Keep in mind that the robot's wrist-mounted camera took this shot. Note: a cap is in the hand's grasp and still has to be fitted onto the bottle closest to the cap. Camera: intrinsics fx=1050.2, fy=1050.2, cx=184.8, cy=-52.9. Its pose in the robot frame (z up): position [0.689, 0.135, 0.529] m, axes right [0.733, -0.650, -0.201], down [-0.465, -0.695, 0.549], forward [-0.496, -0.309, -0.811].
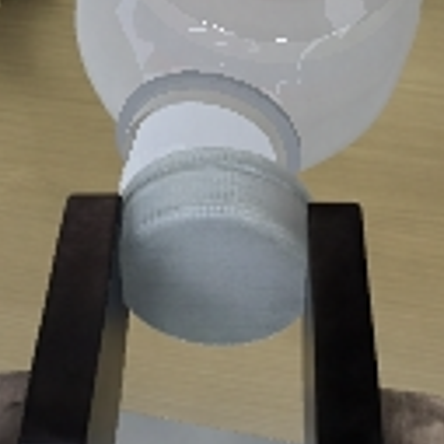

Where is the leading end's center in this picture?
(217, 219)
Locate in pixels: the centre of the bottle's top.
(192, 200)
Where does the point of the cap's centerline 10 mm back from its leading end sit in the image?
(214, 276)
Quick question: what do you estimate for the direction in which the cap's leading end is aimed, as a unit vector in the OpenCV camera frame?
[0.07, -0.54, 0.84]
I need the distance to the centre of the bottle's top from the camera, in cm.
15.8 cm
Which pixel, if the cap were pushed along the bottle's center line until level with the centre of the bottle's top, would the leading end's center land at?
(223, 193)
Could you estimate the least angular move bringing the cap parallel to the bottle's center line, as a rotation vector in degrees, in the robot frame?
[-4, -7, 0]
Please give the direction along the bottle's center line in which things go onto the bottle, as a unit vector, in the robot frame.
[0.00, 0.00, -1.00]
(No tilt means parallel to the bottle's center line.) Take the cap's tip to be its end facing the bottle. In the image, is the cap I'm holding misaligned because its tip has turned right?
No
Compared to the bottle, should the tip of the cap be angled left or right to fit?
Right.
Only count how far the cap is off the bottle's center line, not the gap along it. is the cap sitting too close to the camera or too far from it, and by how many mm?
too close to the camera, 3.1 mm
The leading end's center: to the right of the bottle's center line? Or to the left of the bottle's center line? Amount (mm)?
right, 4.1 mm
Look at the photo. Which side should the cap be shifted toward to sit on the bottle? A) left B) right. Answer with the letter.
A
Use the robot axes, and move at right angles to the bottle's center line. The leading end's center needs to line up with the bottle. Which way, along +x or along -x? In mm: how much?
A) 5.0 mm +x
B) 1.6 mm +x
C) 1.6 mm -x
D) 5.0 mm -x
D
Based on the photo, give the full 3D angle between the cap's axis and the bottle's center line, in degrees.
8°
